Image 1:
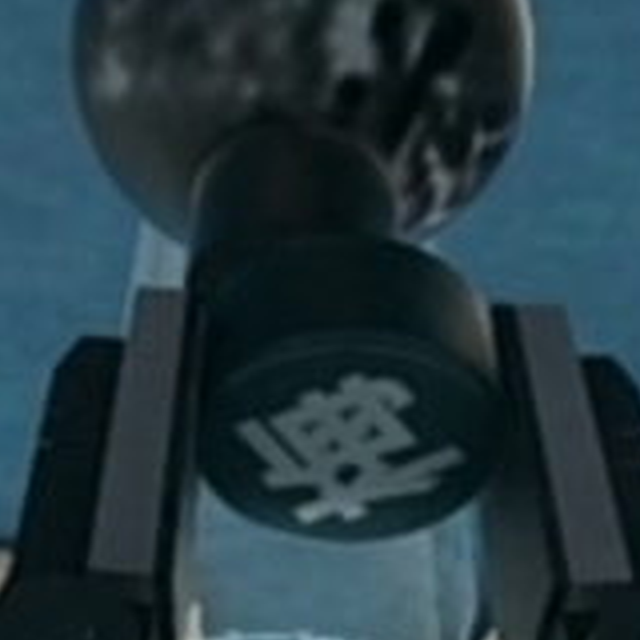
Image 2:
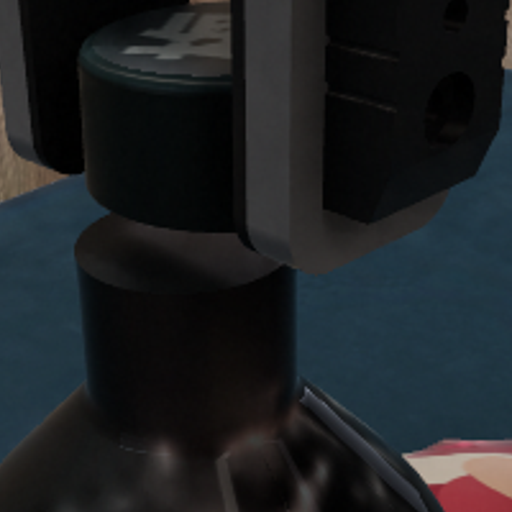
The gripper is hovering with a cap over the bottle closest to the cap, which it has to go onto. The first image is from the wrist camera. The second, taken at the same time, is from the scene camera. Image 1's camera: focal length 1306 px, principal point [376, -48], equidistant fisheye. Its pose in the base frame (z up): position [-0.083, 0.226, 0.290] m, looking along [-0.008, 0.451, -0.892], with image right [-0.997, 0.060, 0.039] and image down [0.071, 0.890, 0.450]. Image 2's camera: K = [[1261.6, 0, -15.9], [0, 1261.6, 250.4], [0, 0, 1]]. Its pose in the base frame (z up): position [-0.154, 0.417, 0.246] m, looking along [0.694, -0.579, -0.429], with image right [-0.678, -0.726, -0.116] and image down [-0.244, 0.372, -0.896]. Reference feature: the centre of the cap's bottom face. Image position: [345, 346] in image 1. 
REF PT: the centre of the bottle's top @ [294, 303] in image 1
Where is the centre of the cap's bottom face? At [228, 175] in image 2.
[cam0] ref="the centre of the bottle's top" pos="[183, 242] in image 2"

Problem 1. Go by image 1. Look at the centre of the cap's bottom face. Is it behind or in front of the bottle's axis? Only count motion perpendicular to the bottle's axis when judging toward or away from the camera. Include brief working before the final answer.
Image 1: leading end at [345, 346], bottle at [294, 303]
Image 2: leading end at [228, 175], bottle at [183, 242]
Let g be the gap along the axis, d the offset away from image 1's camera, and s the offset to the right in image 1
s ≈ 5.3 mm
In image 1 it looks 4.3 mm out along the axis: 0.67 g + 0.74 d - 0.02 s = 4.3
In image 2 it looks 6.7 mm out along the axis: 0.9 g - 0.31 d - 0.31 s = 6.7
Solving: g = 8.6 mm, d = -1.9 mm
=> in front
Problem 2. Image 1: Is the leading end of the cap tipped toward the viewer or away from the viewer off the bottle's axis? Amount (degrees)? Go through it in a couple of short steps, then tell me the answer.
If it were straight, the cap would be seen about 44° from end-on
It's seen about 43° from end-on
Its tail end leans 44 - 43 = 1° toward the viewer, so its leading end points away from the viewer
=> away, 1 degree
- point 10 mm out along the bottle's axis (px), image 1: [293, 368]
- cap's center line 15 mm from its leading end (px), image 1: [349, 453]
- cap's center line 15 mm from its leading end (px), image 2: [226, 34]
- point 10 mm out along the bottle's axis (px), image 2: [178, 157]
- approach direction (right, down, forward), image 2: [0.12, 0.90, 0.43]
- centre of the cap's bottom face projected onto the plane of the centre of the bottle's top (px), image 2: [231, 249]
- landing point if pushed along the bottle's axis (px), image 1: [343, 291]
